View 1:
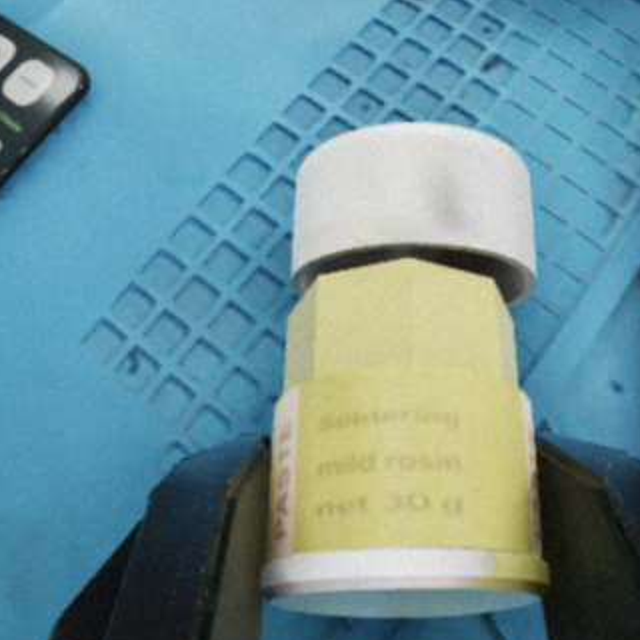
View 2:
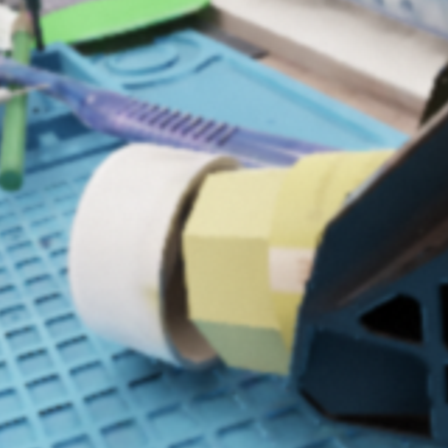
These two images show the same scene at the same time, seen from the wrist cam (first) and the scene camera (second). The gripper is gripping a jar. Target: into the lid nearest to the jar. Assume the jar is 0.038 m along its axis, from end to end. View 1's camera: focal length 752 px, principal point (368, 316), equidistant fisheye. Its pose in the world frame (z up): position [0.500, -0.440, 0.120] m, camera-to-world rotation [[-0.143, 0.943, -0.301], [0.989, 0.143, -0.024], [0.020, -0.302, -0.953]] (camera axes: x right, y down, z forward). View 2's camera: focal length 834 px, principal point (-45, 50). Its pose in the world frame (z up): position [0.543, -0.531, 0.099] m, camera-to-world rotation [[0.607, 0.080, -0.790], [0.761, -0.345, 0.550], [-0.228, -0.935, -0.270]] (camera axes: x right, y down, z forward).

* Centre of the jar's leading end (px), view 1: (401, 318)
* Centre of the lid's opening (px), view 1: (413, 288)
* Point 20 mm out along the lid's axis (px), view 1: (413, 430)
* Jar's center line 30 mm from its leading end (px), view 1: (404, 538)
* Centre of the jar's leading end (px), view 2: (238, 263)
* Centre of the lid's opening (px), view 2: (215, 262)
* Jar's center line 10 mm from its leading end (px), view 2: (299, 266)
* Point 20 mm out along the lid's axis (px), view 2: (342, 294)
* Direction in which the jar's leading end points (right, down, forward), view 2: [-0.65, 0.14, 0.75]
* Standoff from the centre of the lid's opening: 5.1 mm
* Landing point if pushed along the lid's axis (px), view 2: (207, 255)
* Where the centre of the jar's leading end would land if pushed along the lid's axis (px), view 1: (401, 282)
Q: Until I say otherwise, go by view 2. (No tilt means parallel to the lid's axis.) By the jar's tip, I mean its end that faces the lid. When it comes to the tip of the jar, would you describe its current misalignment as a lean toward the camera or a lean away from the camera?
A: Away
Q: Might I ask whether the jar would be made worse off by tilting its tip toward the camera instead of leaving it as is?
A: No
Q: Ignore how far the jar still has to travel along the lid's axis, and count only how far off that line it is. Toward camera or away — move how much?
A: 3.0 mm away from the camera.
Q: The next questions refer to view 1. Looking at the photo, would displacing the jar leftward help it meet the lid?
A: No
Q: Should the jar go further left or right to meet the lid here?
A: right
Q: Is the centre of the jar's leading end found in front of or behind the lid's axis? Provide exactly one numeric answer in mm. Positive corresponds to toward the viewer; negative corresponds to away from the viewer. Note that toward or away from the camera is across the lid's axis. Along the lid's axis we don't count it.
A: 2.5
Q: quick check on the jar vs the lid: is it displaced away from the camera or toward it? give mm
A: toward the camera, 2.5 mm
